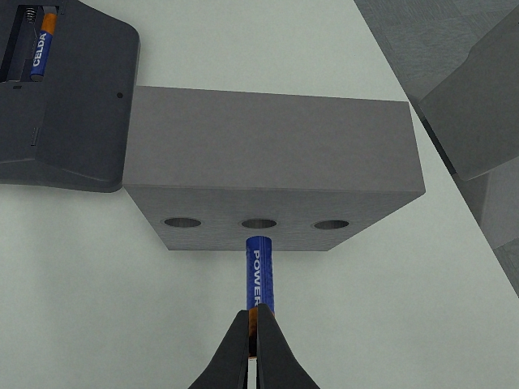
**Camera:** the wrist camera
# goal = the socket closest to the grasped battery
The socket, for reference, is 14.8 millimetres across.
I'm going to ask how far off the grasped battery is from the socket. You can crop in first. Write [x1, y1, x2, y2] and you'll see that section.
[200, 190, 360, 350]
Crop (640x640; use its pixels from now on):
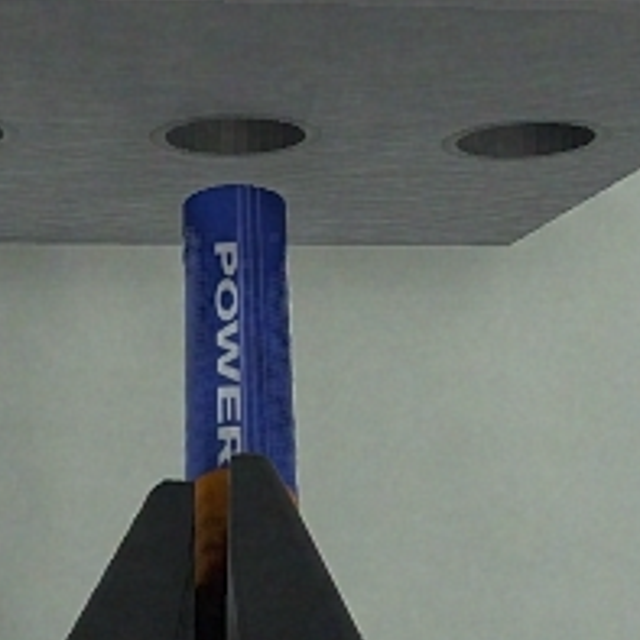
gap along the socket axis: 7.3 mm
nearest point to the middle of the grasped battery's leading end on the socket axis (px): (236, 205)

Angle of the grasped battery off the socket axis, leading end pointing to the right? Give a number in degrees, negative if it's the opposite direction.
0

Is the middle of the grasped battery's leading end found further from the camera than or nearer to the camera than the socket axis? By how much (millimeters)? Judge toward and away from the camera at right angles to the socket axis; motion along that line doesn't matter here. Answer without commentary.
3.5 mm nearer

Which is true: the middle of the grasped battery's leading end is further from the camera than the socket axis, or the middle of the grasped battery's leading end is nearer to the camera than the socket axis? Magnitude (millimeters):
3.5 mm nearer
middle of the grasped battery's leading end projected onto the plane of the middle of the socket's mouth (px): (232, 128)

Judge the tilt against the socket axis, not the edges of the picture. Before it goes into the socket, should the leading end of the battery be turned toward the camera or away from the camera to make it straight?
toward
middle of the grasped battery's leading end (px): (234, 198)
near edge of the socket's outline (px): (235, 117)
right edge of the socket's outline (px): (306, 135)
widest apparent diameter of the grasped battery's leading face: 102 px
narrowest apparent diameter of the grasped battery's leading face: 41 px
